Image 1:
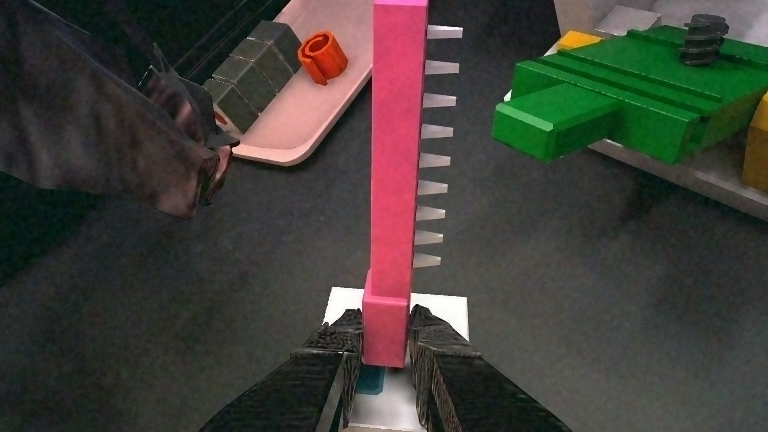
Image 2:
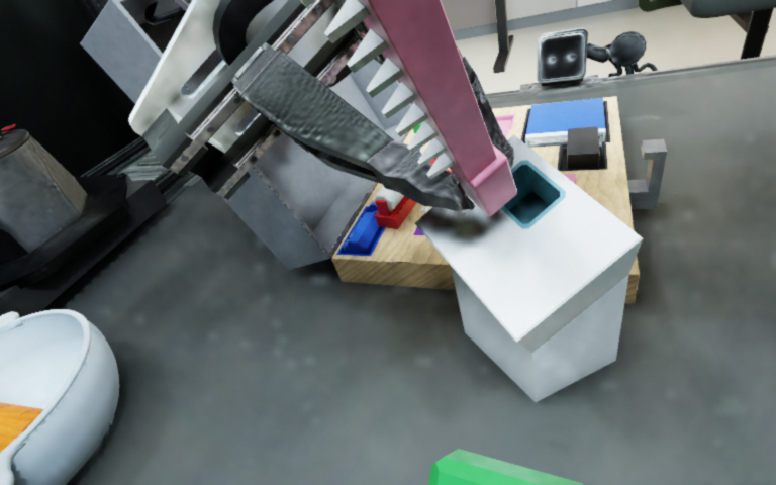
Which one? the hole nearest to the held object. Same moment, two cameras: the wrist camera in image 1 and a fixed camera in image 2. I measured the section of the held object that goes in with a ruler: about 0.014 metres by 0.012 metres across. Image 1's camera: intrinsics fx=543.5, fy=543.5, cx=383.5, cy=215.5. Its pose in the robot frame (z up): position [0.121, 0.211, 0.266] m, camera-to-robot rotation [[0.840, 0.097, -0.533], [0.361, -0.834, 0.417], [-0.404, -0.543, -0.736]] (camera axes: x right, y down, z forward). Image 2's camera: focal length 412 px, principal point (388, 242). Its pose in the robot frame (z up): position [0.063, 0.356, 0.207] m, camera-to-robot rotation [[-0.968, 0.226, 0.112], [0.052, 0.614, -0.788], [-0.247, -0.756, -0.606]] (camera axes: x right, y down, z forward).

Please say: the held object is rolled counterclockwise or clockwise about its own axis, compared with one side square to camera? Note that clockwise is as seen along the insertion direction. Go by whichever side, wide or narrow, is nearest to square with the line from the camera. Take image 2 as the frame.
counterclockwise
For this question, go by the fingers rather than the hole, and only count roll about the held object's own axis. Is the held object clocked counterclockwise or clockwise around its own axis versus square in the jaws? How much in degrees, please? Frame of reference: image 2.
clockwise, 5.2°
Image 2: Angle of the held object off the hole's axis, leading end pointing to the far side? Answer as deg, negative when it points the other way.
0.9
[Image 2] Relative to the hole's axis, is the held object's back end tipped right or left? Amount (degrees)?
right, 0.6°
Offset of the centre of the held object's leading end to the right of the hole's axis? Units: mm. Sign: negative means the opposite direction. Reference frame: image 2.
-10.0
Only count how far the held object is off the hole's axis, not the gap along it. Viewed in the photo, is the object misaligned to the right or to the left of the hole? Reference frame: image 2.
Left
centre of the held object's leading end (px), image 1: (386, 349)
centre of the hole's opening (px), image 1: (355, 365)
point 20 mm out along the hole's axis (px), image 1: (354, 316)
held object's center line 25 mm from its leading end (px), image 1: (388, 281)
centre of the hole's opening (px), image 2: (524, 193)
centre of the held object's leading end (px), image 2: (490, 192)
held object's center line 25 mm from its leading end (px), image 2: (473, 155)
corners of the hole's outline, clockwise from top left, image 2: (489, 193), (524, 162), (562, 194), (525, 226)
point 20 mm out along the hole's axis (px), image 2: (516, 166)
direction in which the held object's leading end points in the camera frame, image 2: [0.40, 0.29, 0.87]
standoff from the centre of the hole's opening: 11.6 mm
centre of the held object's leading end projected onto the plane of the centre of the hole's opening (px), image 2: (496, 205)
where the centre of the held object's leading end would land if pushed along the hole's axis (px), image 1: (385, 376)
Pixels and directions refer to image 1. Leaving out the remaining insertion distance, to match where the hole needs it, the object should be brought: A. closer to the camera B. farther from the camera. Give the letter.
B
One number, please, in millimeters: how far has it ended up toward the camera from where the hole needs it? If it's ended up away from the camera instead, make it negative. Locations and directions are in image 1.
+4.4 mm
